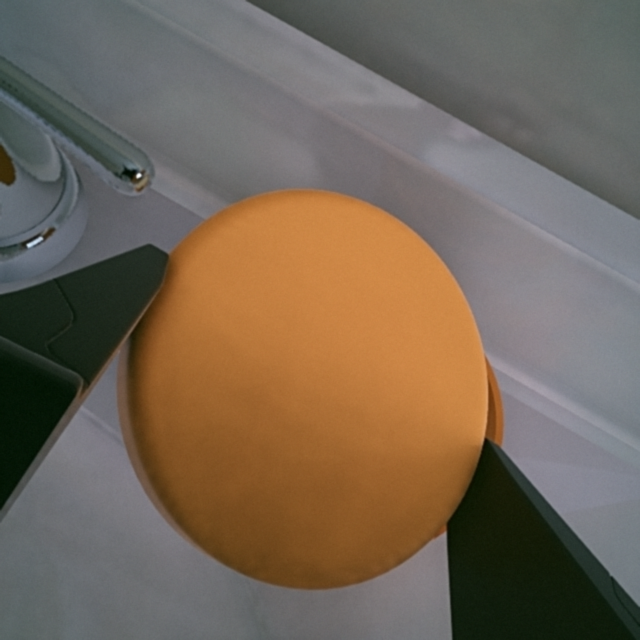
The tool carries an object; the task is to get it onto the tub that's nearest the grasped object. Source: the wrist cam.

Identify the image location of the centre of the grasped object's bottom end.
[307, 383]
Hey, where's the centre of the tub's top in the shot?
[377, 400]
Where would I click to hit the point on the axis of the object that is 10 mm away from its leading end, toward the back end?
[330, 379]
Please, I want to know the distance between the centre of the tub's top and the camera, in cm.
16.5 cm
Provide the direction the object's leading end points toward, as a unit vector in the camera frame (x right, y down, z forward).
[-0.45, 0.16, 0.88]
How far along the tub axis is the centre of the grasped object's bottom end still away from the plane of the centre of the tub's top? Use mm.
31 mm
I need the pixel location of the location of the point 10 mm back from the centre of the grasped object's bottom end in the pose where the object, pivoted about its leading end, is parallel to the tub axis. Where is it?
[316, 366]
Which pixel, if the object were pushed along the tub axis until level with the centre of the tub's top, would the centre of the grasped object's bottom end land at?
[285, 424]
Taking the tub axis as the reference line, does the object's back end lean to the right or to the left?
Right
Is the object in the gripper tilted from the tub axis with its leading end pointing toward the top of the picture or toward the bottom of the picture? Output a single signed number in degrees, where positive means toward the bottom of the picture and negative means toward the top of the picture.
-12
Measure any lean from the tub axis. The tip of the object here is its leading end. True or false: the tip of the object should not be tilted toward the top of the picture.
True
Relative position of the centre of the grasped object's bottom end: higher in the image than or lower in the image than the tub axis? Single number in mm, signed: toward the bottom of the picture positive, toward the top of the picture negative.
7
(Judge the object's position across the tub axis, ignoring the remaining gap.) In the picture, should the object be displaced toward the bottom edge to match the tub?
No
